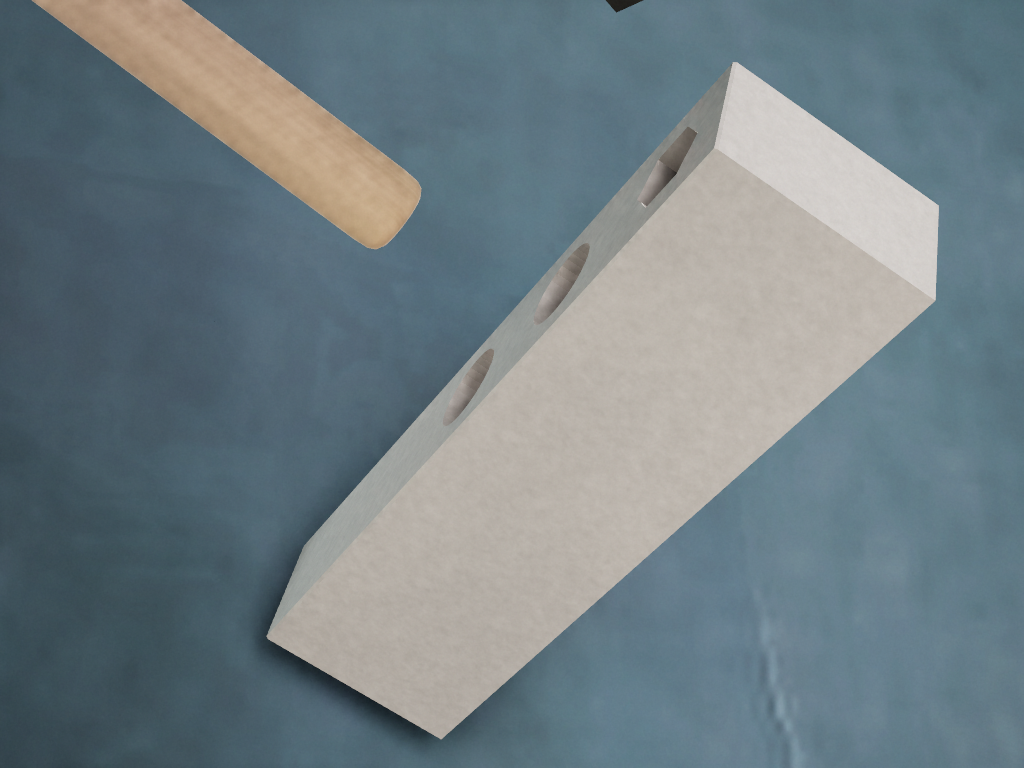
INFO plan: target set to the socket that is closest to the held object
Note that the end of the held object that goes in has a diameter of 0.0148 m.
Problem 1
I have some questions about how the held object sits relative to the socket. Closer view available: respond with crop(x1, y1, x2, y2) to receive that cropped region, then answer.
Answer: crop(60, 0, 690, 630)
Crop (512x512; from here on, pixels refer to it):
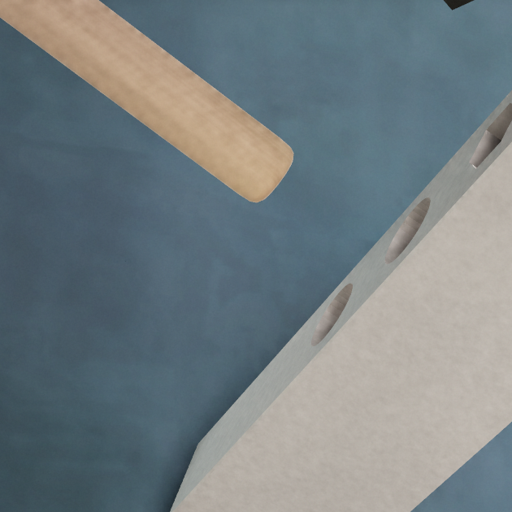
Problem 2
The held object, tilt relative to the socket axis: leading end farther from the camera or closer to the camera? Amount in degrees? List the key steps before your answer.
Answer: If it were straight, the held object would be seen about 83° from end-on
It's seen about 82° from end-on
Its rear end leans 83 - 82 = 1° closer to the camera, so its leading end points farther from the camera
So: 1° farther
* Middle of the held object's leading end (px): x=277, y=179
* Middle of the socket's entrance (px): x=407, y=230
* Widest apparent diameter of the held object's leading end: 65 px
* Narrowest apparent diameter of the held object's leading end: 9 px
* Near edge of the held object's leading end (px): x=281, y=182
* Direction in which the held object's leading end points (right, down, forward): [0.78, 0.57, 0.25]
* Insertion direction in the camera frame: [0.82, 0.53, 0.22]
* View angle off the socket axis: 78°
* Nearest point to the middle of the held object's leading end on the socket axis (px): x=293, y=155
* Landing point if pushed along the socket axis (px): x=392, y=254
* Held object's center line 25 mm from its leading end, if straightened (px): x=177, y=114
